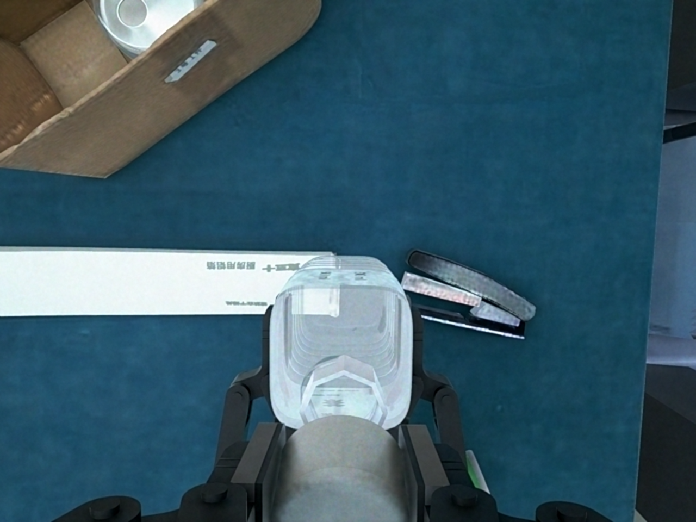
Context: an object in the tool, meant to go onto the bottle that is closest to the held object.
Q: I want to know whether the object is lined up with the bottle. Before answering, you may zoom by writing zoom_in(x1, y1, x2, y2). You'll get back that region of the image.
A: zoom_in(210, 262, 470, 522)
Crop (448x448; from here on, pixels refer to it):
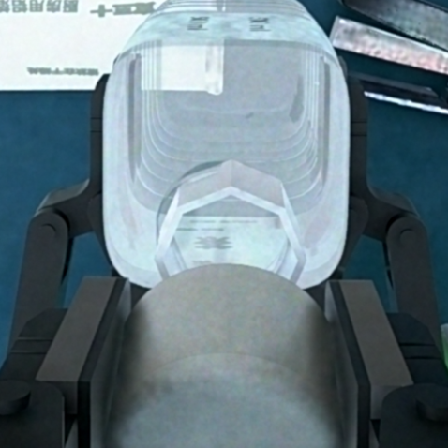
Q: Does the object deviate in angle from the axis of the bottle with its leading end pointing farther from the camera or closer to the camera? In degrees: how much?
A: closer, 13.4°
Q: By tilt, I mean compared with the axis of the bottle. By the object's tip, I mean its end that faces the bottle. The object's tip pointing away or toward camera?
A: toward
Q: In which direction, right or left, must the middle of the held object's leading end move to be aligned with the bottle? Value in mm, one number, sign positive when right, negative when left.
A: +0.1
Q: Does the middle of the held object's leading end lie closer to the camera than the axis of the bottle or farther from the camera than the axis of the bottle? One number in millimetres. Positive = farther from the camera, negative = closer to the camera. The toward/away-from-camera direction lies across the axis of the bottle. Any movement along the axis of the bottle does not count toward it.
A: +5.0
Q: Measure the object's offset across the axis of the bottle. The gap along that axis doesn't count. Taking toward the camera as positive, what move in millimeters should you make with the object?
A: 5.0 mm
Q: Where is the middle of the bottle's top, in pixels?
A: [230, 260]
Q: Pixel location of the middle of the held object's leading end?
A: [227, 355]
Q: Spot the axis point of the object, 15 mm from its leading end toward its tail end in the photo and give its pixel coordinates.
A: [225, 430]
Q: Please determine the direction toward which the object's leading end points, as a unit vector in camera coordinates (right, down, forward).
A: [0.01, -0.33, 0.94]
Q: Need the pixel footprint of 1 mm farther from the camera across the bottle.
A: 5.5
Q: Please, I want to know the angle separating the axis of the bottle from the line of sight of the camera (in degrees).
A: 20.9°
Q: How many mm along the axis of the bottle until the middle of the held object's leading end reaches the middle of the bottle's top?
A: 25.0 mm
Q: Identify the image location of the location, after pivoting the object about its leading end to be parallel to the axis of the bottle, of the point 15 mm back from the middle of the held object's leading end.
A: [226, 407]
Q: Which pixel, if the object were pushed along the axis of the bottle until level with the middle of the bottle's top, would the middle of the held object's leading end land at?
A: [229, 288]
